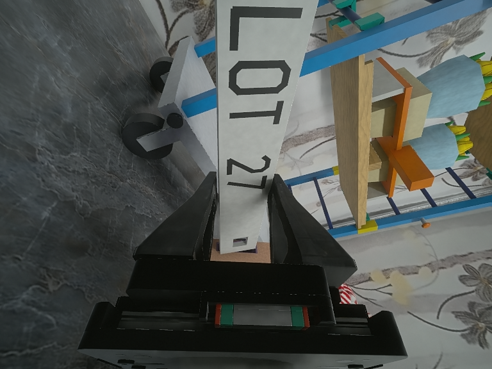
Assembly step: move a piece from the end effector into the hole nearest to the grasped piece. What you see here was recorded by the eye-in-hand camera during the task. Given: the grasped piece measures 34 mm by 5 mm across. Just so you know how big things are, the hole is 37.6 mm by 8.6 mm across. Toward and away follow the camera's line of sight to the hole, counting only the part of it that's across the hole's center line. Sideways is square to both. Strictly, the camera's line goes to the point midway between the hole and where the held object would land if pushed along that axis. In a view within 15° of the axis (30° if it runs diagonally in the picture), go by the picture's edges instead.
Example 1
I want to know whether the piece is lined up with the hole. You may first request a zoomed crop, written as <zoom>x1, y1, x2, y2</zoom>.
<zoom>200, 150, 310, 260</zoom>
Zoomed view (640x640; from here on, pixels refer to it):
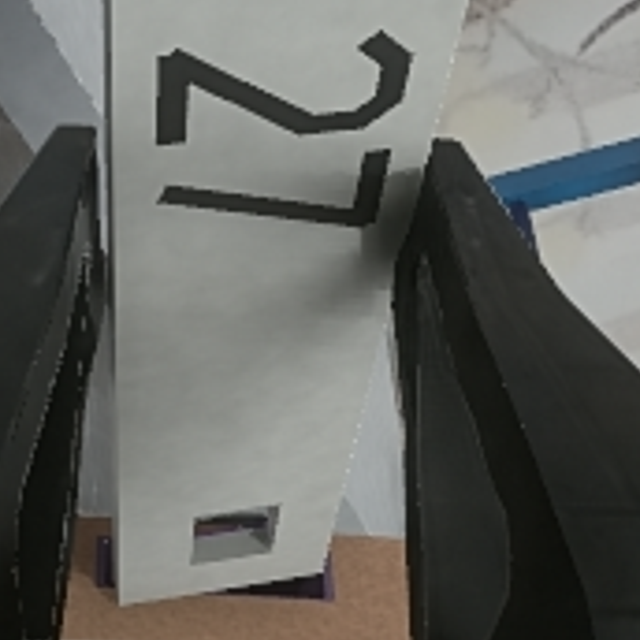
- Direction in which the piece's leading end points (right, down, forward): [-0.08, 0.62, 0.78]
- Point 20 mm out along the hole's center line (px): x=244, y=509
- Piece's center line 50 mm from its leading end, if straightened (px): x=298, y=409
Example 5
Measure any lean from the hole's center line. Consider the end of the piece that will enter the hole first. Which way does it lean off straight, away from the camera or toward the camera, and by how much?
Away from the camera, 7.1°
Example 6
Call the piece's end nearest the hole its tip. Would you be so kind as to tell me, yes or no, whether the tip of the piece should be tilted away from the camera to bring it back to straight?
No
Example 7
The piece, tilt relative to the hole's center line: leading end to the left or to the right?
Right
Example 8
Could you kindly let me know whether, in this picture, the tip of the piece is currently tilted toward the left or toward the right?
The tip is tilted toward the right.
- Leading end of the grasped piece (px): x=218, y=575
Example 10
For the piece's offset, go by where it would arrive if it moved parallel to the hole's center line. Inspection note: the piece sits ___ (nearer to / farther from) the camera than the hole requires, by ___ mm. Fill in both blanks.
Nearer to, 2.9 mm
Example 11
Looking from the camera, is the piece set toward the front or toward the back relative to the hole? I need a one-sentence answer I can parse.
It is set toward the front.
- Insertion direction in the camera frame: [-0.25, 0.65, 0.72]
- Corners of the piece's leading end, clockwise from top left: x=113, y=577, x=315, y=545, x=322, y=573, x=117, y=606
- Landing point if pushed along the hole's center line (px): x=214, y=585
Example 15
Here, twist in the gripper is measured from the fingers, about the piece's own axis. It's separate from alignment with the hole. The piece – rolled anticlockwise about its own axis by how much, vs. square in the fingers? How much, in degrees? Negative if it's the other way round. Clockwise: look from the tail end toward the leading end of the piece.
12.3
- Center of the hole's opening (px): x=216, y=568
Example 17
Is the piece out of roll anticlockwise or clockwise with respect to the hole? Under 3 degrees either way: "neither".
Anticlockwise
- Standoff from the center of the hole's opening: 3.5 mm
